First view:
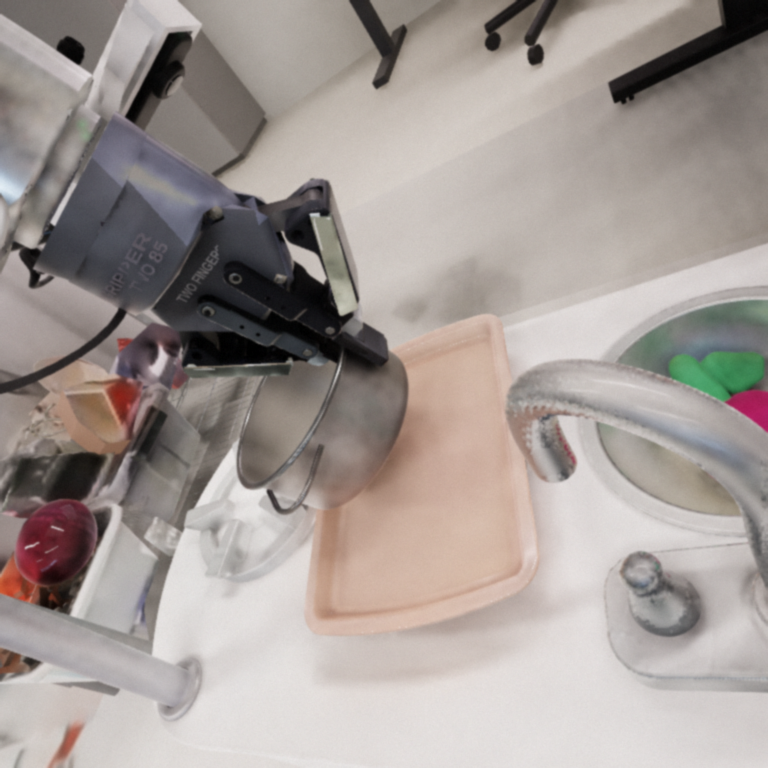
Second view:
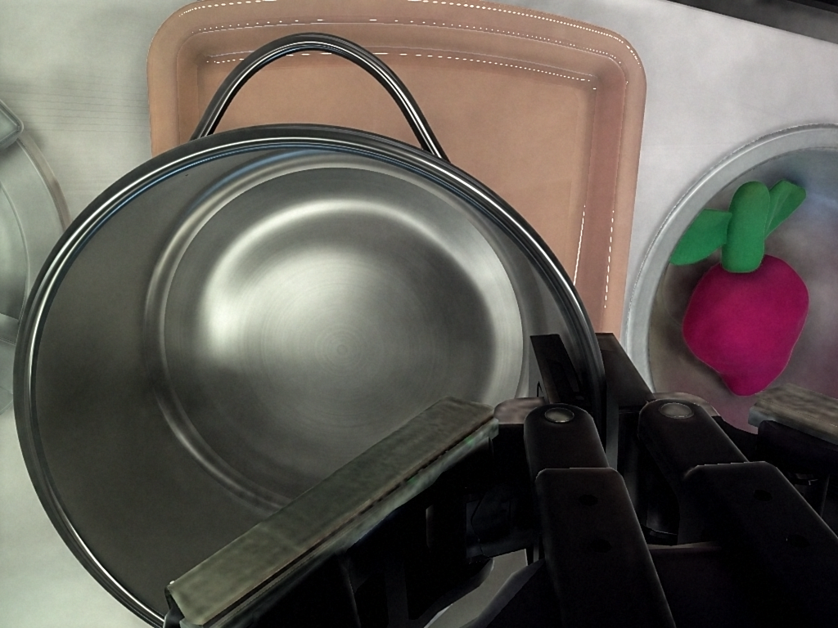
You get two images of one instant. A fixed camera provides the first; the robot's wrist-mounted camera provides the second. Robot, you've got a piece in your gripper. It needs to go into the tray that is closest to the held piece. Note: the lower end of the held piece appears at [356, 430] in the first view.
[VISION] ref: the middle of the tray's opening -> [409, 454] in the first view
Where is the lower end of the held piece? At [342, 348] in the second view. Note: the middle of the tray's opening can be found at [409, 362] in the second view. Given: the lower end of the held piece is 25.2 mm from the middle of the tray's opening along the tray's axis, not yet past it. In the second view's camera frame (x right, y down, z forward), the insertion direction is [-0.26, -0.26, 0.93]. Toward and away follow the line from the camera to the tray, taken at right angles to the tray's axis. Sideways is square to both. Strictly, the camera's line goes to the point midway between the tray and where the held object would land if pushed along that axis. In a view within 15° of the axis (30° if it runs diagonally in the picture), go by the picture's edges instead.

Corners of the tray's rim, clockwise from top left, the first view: [340, 378], [489, 313], [528, 586], [309, 631]
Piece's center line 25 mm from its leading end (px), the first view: [325, 414]
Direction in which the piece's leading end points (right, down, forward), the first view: [0.77, 0.44, 0.47]
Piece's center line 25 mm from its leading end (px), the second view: [328, 382]
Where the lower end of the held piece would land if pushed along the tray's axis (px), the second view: [329, 323]
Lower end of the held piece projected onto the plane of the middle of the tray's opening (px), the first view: [377, 449]

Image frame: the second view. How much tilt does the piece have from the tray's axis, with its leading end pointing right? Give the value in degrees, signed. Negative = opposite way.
17

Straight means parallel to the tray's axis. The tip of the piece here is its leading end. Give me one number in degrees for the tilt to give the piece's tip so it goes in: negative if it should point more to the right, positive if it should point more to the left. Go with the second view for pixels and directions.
+17°

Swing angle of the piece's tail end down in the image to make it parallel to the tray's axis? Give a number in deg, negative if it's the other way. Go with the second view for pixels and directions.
-1

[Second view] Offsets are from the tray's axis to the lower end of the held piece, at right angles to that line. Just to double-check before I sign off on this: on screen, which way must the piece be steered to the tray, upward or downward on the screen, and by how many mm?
Downward, 15 mm
